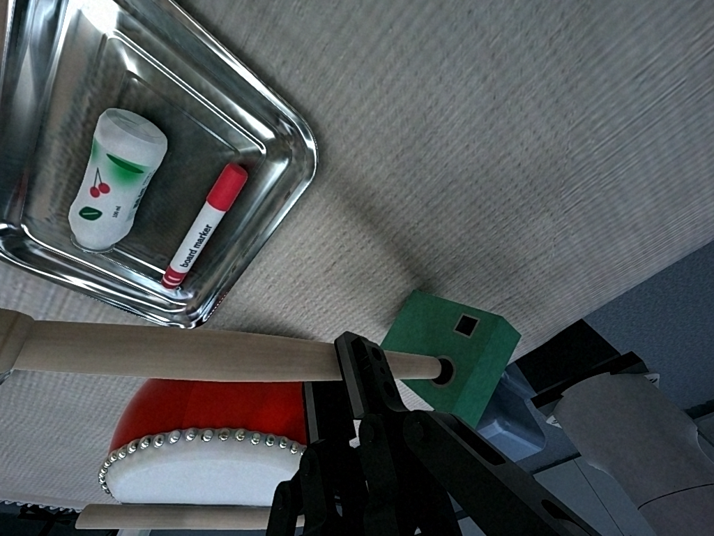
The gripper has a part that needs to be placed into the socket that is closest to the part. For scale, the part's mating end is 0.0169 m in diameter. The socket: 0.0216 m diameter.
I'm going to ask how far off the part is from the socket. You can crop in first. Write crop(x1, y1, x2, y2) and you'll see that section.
crop(360, 310, 460, 410)
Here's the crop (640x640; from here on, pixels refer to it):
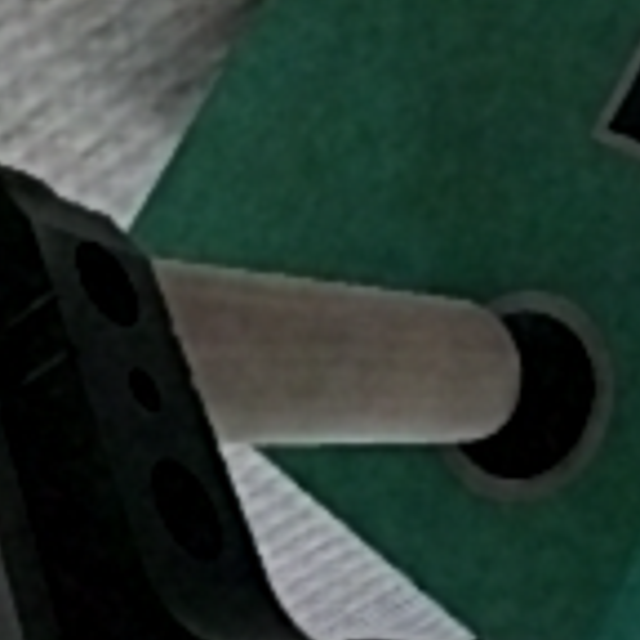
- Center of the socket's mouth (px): [518, 392]
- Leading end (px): [463, 369]
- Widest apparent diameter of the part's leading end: 138 px
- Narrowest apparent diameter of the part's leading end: 118 px
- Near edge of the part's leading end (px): [521, 401]
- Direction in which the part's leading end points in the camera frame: [0.61, 0.30, 0.73]
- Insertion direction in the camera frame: [0.72, 0.55, 0.43]
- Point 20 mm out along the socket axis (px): [426, 332]
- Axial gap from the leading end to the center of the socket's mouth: 7.3 mm
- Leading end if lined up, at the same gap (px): [486, 371]
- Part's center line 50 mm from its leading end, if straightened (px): [211, 204]
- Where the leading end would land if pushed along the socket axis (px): [495, 390]
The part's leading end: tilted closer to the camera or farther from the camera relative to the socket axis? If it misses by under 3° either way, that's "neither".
Farther
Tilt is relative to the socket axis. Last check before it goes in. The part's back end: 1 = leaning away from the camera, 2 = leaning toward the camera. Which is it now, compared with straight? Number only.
2
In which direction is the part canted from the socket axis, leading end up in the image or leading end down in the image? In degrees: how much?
Up, 11°
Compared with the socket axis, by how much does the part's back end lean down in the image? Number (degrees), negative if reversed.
11
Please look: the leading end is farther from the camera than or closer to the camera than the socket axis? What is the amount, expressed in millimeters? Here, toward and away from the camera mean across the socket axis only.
Farther, 3.2 mm
